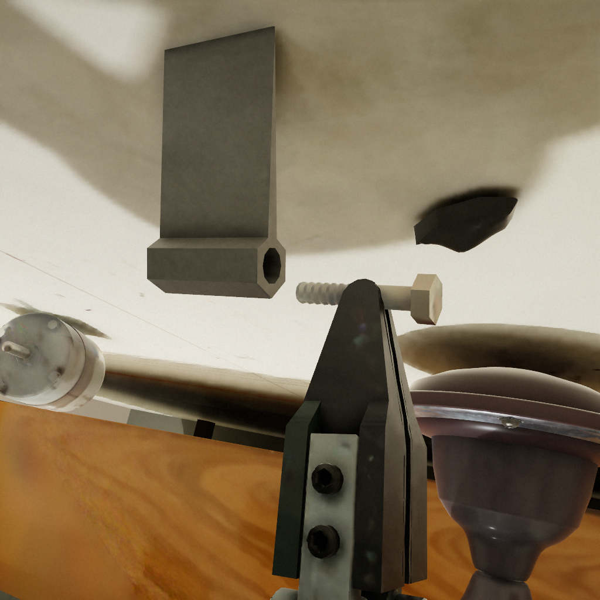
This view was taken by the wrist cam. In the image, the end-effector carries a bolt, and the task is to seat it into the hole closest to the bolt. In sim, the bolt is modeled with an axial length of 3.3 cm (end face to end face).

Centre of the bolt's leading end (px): [300, 292]
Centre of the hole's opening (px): [272, 265]
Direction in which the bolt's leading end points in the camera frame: [-0.86, -0.06, 0.51]
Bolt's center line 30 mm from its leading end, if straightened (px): [422, 298]
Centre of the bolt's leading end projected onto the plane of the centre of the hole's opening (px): [271, 290]
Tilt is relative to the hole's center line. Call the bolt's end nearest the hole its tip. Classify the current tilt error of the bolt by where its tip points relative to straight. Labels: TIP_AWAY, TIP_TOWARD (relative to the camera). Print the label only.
TIP_AWAY
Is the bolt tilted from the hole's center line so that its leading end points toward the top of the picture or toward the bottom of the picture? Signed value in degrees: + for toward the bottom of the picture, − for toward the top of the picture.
0
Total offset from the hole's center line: 0.0063 m
